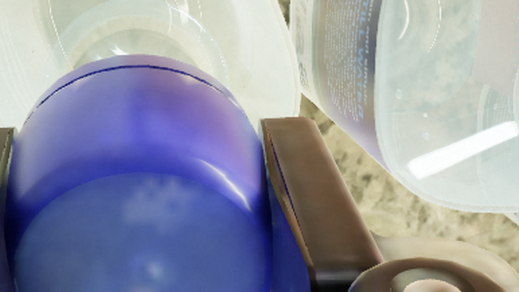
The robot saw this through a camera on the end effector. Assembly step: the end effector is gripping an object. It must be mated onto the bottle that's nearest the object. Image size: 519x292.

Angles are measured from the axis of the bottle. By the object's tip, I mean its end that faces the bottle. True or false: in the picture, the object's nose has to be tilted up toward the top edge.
False
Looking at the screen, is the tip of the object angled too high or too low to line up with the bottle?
Too high
